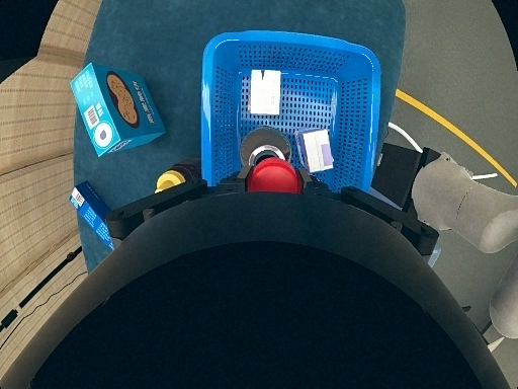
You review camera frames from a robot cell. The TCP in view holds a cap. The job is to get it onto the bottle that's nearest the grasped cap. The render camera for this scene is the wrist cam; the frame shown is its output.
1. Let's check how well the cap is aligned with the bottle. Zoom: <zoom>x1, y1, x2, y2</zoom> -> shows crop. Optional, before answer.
<zoom>240, 130, 350, 240</zoom>
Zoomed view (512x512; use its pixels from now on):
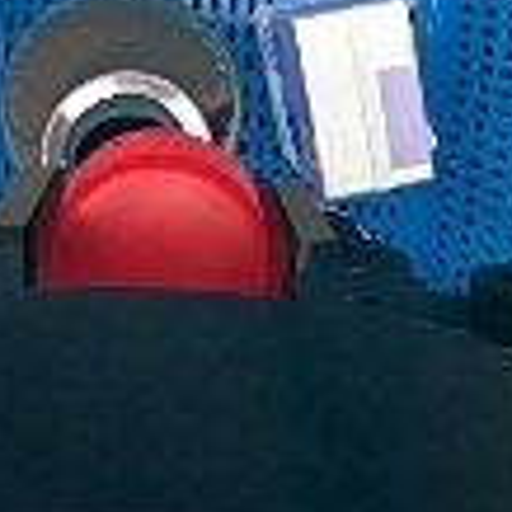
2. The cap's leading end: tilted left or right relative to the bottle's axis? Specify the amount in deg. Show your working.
Leading end at [160, 229]
10 mm back along its center line: [160, 250]
If it were straight, that would be at [164, 248]
The difference has a component of 4.0 px left
At about 7.16 px/mm, that's 4.0 / 7.16 = 0.6 mm
Its tail end leans asin(0.6 / 10) = 3° that way, so its leading end points right
Answer: Right, 3 deg
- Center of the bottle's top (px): [129, 174]
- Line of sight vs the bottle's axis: 12 deg
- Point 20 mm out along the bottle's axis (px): [133, 200]
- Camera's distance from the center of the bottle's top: 18.4 cm
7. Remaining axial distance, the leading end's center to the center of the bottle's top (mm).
Can't tell exactly when looking along the axis: roughly 29 to 48 mm. A look from the side would settle it.
